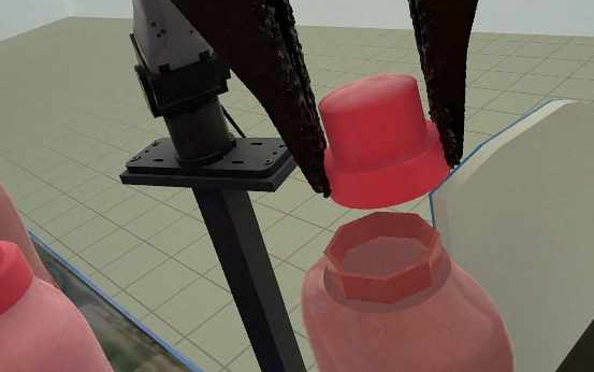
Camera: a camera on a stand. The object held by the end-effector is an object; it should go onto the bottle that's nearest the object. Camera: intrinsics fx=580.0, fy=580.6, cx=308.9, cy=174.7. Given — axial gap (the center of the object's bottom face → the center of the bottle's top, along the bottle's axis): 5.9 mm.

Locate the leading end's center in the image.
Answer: (388, 175)
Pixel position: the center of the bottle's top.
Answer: (380, 242)
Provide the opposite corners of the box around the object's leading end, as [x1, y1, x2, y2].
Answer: [328, 147, 450, 209]
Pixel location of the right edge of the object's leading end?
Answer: (450, 160)
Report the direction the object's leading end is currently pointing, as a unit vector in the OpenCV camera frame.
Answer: [0.29, 0.87, 0.40]
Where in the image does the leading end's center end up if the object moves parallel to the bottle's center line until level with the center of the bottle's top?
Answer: (391, 193)
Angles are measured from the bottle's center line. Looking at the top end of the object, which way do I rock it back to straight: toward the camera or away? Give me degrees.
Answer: Toward the camera, 4°
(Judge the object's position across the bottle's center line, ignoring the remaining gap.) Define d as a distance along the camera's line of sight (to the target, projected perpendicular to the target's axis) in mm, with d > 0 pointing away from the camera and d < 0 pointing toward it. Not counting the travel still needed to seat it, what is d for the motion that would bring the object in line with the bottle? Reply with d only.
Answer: -23.4
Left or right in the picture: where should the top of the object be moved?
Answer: Right
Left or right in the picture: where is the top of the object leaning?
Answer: Left
